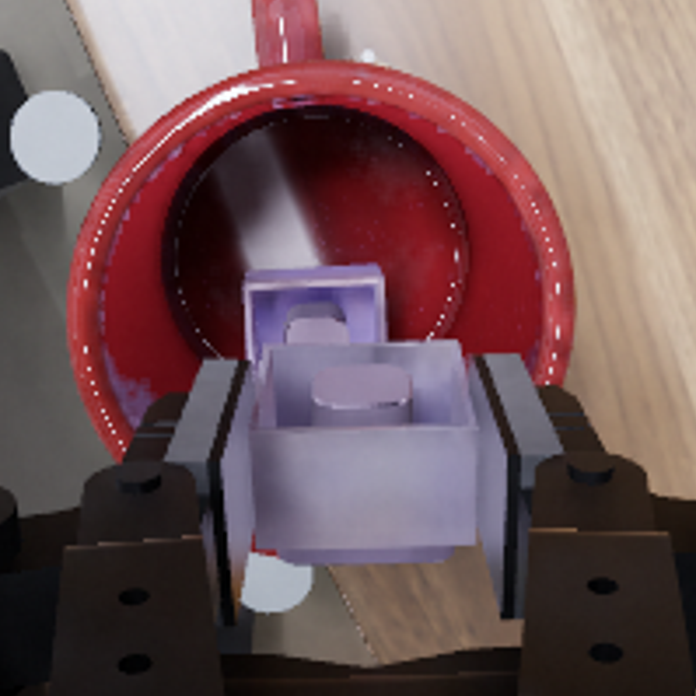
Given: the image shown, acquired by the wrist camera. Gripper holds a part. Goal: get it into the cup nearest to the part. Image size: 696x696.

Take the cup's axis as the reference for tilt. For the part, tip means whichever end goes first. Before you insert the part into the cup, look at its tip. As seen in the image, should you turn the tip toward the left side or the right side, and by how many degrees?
The left side, 3 degrees

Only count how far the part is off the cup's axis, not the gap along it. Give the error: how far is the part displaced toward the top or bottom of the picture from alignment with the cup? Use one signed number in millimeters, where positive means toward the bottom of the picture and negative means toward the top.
+9.0 mm

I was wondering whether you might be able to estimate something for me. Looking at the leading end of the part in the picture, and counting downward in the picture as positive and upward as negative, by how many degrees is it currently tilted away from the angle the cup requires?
-9°

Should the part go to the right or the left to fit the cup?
It should go to the left.

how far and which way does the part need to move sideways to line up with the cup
6.0 mm left
